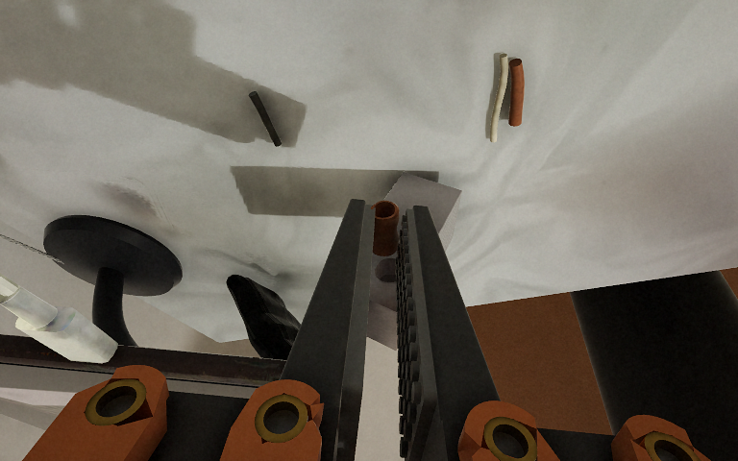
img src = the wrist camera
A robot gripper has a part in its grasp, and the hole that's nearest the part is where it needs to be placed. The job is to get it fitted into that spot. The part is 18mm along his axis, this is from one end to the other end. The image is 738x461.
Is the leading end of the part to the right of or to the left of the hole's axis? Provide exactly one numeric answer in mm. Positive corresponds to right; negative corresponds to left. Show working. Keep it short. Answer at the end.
Leading end at [385, 247], hole at [390, 270]
Gap along the axis ≈ 15.5 mm
Pushed straight in, it lands at [385, 274]
Its miss has a component of 4.7 px left
Scale that way ≈ 2.87 px/mm
Offset = 4.7 / 2.87 = 1.6 mm
=> -1.6

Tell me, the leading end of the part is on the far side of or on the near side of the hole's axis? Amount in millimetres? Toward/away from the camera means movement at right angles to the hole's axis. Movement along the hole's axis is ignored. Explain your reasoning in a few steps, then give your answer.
Leading end at [385, 247], hole at [390, 270]
Gap along the axis ≈ 15.5 mm
Pushed straight in, it lands at [385, 274]
Its miss has a component of 4.4 px to the near side
Scale that way ≈ 2.41 px/mm
Offset = 4.4 / 2.41 = 1.8 mm
=> Near side, 1.8 mm

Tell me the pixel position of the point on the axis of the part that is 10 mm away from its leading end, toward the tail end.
[384, 227]

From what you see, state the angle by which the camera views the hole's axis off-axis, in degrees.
33 degrees

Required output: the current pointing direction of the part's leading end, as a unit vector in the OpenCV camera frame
[0.04, 0.65, 0.76]

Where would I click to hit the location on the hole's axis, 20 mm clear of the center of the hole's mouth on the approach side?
[390, 234]

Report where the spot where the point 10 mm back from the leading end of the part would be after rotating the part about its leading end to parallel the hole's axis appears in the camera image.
[384, 227]
